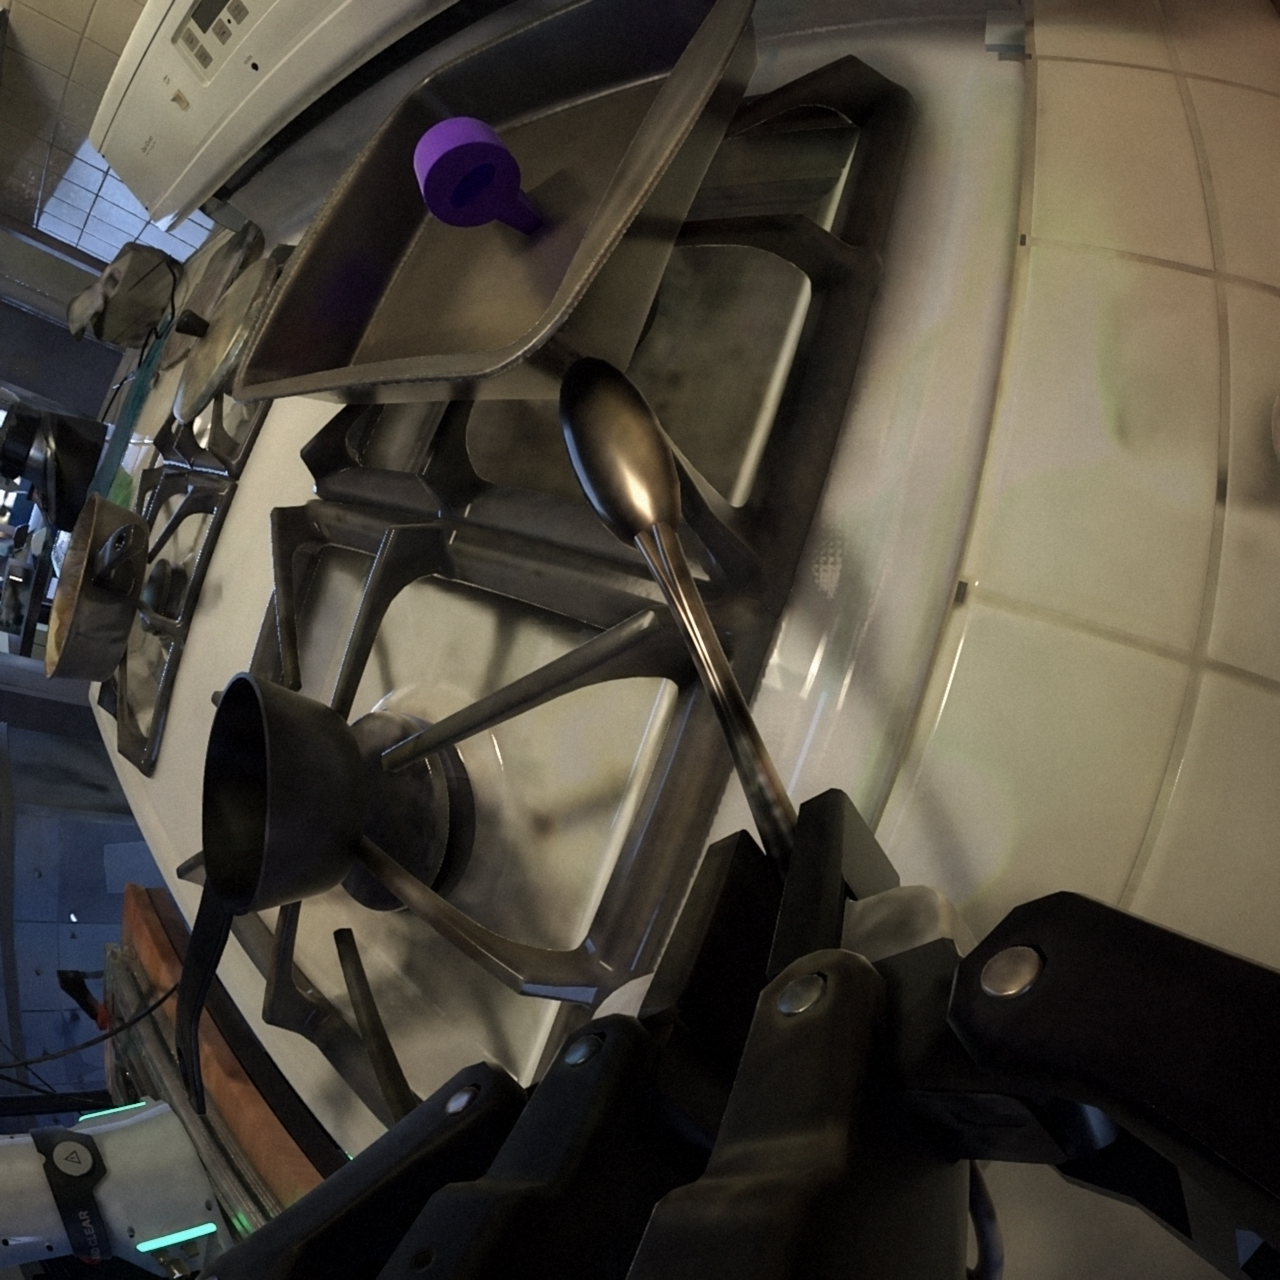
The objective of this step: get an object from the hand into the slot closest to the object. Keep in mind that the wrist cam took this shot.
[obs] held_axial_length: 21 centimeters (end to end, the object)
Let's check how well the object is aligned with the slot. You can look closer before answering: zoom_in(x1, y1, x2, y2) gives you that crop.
zoom_in(250, 0, 900, 650)
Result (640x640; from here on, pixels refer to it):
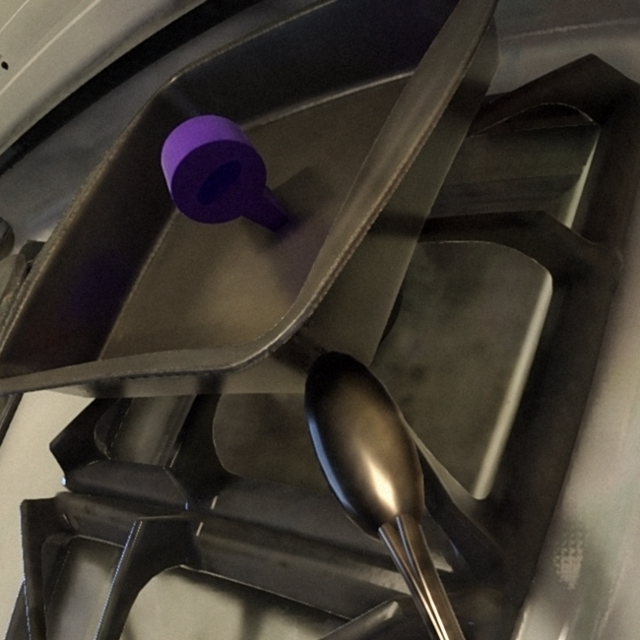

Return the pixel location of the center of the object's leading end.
[319, 357]

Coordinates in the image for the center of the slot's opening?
[219, 182]

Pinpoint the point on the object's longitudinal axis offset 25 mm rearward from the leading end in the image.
[351, 423]

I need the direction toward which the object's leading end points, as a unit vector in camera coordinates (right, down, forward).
[-0.35, -0.84, 0.42]

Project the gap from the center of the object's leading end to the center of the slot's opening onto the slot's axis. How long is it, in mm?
124.3 mm

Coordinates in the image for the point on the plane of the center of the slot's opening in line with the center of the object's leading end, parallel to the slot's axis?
[227, 179]

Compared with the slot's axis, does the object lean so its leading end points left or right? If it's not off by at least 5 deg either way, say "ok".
ok

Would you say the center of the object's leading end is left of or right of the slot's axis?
Right

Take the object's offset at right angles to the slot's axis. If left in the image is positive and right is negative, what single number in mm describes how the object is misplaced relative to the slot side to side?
-3.2 mm
